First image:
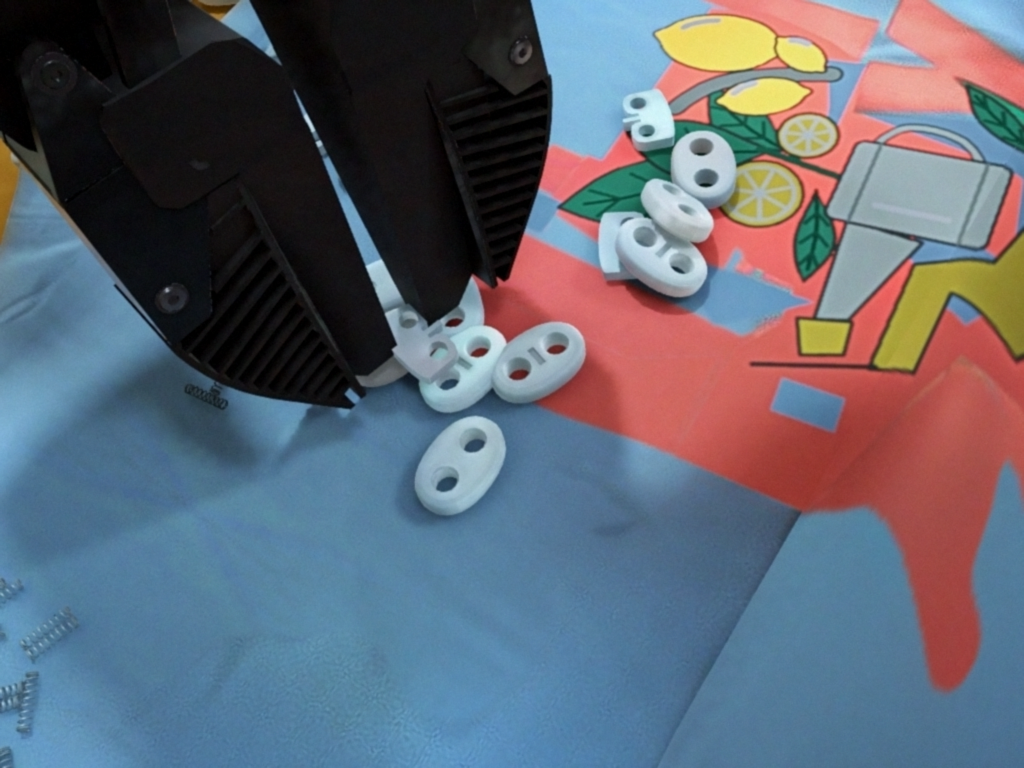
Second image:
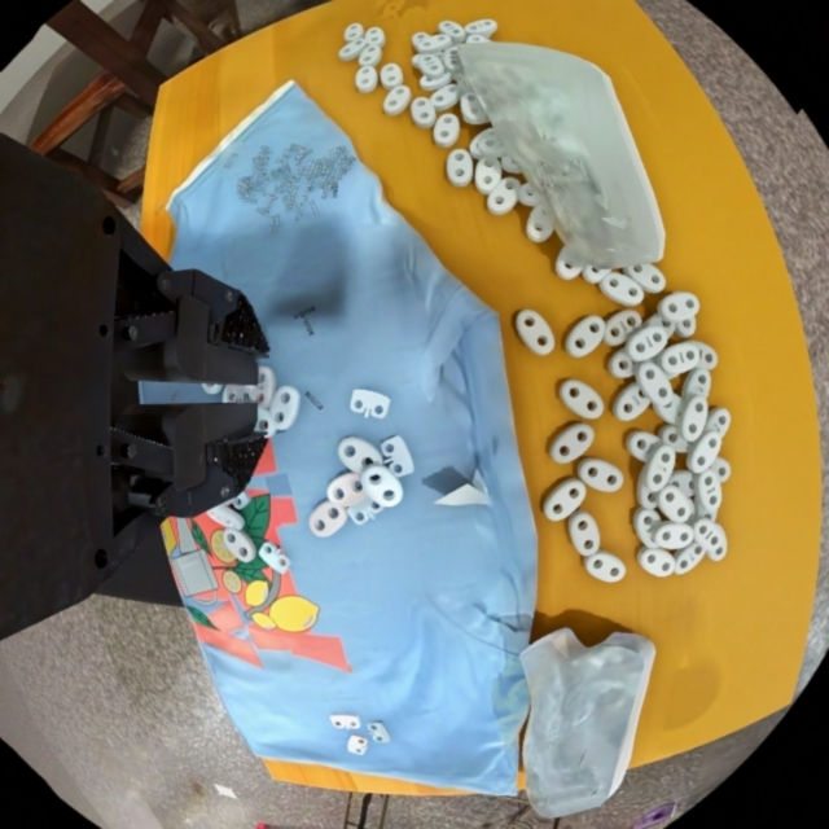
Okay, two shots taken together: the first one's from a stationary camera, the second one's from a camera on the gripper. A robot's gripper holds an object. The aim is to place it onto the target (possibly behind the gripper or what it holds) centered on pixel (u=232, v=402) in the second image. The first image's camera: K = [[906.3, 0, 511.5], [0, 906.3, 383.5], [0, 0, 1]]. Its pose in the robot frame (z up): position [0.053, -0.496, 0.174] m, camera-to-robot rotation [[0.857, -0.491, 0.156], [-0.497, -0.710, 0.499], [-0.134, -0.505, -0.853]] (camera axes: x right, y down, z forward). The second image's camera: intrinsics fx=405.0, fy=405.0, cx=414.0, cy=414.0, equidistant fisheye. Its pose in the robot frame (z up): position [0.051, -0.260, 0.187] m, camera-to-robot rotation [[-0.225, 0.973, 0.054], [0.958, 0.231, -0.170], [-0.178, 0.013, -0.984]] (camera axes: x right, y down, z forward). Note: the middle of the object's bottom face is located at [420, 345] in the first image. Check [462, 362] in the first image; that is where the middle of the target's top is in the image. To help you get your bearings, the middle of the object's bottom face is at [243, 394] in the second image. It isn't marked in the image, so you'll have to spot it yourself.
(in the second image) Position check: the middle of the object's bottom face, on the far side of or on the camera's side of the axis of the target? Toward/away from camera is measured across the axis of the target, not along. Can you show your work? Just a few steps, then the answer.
The second image: leading end at [243, 394], target at [232, 402]
The first image: leading end at [420, 345], target at [462, 362]
Let g be the gap along the axis, d the offset away from the second image's camera, and s the offset downward in the second image
s ≈ -4.4 mm
In the second image it looks -5.4 mm out along the axis: 0.59 g + 0.81 d + 0.01 s = -5.4
In the first image it looks 6.6 mm out along the axis: 0.55 g - 0.76 d + 0.33 s = 6.6
Solving: g = 2.7 mm, d = -8.6 mm
So: camera's side
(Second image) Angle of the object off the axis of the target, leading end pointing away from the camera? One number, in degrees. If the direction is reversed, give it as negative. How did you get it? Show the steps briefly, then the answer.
If it were straight, the object would be seen about 35° from end-on
It's seen about 42° from end-on
Its tail end leans 42 - 35 = 7° away from the camera, so its leading end points towards the camera
So: -7
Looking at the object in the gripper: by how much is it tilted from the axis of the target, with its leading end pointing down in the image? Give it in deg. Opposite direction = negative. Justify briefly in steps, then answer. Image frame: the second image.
Leading end at [243, 394]
10 mm back along its center line: [229, 394]
If it were straight, that would be at [231, 394]
The difference has a component of 0.4 px down in the image
At about 2.04 px/mm, that's 0.4 / 2.04 = 0.2 mm
Its tail end leans asin(0.2 / 10) = 1° that way, so its leading end points up in the image
So: -1
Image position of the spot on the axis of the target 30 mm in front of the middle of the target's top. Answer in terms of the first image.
[434, 280]
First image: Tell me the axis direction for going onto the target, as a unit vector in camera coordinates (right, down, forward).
[0.13, 0.50, 0.85]
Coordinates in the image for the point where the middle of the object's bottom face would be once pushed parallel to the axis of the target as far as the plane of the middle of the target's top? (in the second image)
[245, 394]
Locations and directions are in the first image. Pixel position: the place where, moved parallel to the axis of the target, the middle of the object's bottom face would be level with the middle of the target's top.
[423, 351]
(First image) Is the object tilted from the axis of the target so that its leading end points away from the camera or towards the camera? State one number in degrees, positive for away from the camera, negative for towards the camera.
7
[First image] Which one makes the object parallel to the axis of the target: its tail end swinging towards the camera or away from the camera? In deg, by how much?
7° away
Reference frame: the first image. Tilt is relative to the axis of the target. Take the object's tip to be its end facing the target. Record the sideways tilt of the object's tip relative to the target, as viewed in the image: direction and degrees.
Left, 4°
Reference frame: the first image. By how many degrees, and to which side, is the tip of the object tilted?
4° to the left
